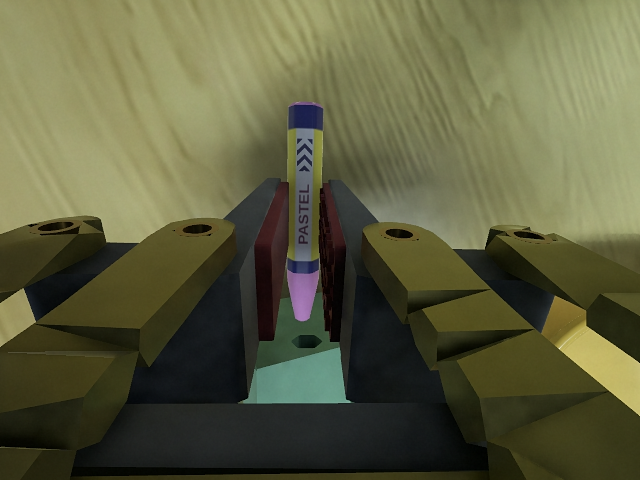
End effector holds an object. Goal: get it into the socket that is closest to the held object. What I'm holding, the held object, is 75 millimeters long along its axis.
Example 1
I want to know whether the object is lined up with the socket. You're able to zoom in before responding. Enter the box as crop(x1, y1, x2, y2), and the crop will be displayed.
crop(220, 190, 430, 400)
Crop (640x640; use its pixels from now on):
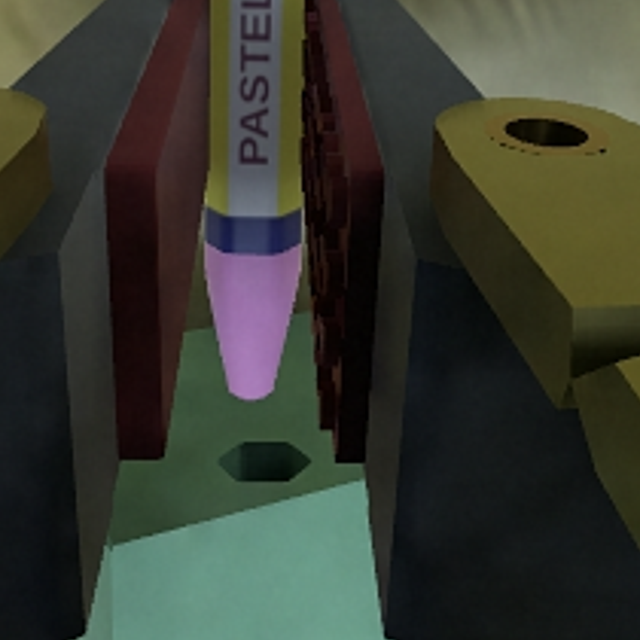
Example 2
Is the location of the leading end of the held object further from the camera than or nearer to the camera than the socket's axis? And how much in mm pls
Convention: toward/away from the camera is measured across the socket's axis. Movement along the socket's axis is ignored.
nearer, 7 mm
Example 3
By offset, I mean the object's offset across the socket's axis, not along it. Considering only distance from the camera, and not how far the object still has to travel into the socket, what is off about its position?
It is too close to the camera
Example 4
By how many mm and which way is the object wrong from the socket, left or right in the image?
2 mm left
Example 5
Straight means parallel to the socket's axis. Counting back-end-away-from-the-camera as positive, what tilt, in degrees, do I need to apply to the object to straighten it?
3 degrees
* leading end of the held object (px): (250, 393)
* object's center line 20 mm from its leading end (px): (253, 236)
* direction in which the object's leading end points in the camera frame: [-0.03, 0.98, 0.21]
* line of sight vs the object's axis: 64 degrees
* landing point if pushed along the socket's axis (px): (250, 487)
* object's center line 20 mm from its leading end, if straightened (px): (251, 234)
